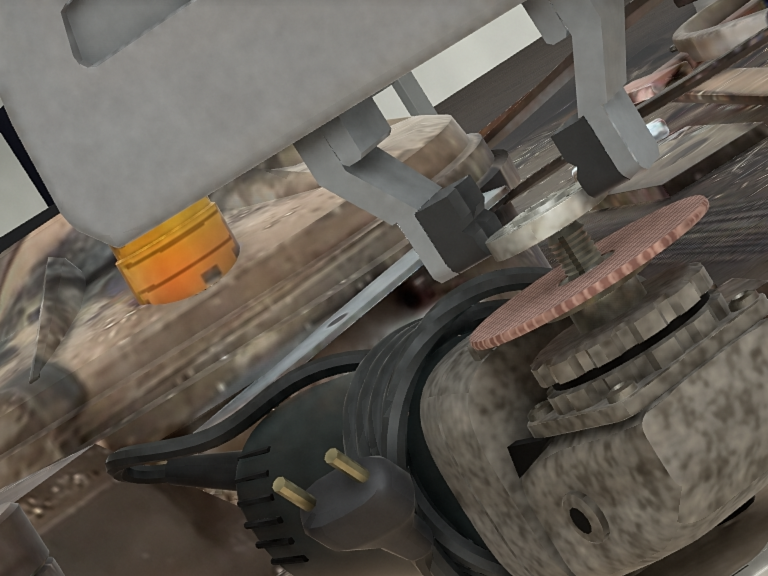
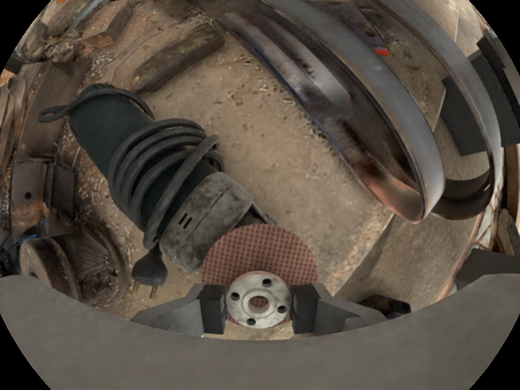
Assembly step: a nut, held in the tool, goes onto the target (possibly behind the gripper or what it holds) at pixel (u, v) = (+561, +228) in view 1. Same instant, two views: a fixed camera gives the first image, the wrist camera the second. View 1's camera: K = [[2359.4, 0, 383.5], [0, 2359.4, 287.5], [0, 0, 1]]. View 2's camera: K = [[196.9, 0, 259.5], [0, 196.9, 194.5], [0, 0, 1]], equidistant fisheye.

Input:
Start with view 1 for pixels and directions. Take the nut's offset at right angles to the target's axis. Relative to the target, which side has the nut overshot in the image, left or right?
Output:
Left

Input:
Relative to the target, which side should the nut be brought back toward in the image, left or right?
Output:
Right

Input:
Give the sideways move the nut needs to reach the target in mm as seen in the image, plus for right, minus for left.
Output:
+1.6 mm

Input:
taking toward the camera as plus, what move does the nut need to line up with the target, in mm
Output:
-2.9 mm
